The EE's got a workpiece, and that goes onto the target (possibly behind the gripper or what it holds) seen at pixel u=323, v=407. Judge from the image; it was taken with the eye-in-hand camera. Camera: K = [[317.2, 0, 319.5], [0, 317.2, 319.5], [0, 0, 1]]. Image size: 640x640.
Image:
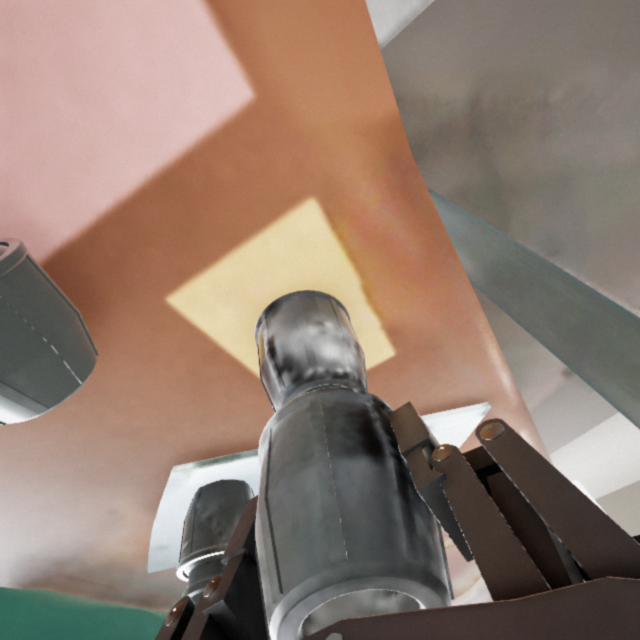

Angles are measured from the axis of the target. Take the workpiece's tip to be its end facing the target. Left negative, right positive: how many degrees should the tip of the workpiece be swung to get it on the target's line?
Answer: -4°

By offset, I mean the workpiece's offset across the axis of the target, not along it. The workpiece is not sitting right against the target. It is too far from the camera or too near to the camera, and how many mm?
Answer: Too near to the camera, by 4.2 mm.

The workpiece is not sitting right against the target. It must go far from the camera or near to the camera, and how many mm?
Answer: Far from the camera, by 4.2 mm.

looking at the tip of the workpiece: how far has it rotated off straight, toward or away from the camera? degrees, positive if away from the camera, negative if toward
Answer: +18°

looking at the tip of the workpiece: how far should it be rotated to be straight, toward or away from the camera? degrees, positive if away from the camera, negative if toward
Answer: -18°
